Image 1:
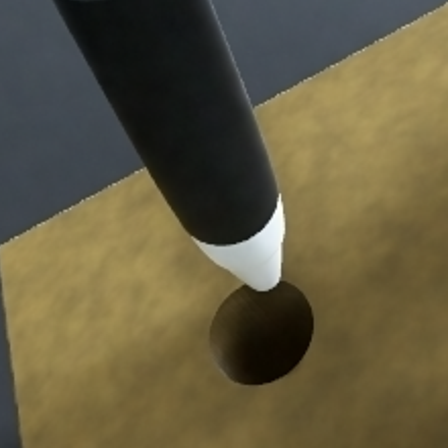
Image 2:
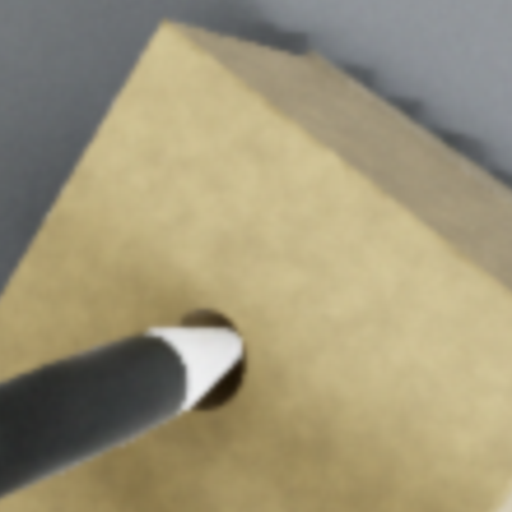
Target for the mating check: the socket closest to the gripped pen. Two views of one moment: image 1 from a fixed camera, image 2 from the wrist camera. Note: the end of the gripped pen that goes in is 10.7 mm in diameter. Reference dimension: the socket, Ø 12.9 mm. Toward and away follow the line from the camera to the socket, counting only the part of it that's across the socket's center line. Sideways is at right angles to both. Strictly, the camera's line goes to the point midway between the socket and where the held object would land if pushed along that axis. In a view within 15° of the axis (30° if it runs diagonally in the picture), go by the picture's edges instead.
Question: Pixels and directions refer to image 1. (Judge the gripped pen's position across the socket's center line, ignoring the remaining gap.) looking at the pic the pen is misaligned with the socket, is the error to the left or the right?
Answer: to the right
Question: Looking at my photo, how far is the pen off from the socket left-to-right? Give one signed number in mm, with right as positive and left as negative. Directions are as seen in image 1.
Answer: +4 mm
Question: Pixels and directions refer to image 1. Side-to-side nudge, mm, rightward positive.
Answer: -4 mm
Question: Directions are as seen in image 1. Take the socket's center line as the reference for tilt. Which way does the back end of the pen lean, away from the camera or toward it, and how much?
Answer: Toward the camera, 9 degrees.
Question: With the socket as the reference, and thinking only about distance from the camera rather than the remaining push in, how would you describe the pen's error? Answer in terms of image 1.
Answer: Further from the camera than the target
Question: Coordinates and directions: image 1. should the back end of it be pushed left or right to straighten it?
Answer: left
